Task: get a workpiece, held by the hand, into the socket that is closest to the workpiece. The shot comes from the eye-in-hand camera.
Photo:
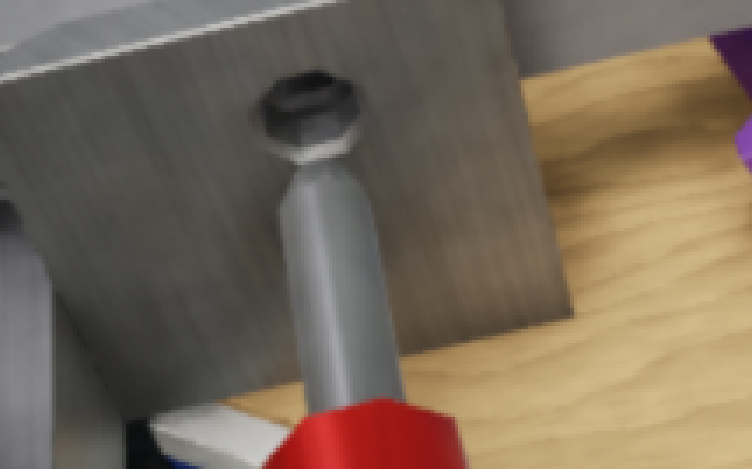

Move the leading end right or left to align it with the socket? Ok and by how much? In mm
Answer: Left, 0.1 mm

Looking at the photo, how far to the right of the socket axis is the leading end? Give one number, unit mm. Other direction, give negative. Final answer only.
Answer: +0.1

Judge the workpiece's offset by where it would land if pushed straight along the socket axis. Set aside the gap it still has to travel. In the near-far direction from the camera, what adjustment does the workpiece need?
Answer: Move it nearer the camera.
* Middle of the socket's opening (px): (310, 116)
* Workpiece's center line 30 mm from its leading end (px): (360, 429)
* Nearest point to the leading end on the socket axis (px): (316, 159)
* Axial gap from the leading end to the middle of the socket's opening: 5.9 mm

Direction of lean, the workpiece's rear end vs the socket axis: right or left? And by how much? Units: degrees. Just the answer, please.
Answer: Right, 1.7 deg

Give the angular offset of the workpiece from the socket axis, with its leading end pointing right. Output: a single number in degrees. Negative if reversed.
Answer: -1.7
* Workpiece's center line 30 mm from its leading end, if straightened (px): (350, 428)

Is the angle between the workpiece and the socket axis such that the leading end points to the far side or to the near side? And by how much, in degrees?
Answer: Near side, 0.6 deg
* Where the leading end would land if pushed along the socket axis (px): (313, 129)
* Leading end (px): (318, 172)
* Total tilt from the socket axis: 1.8 deg
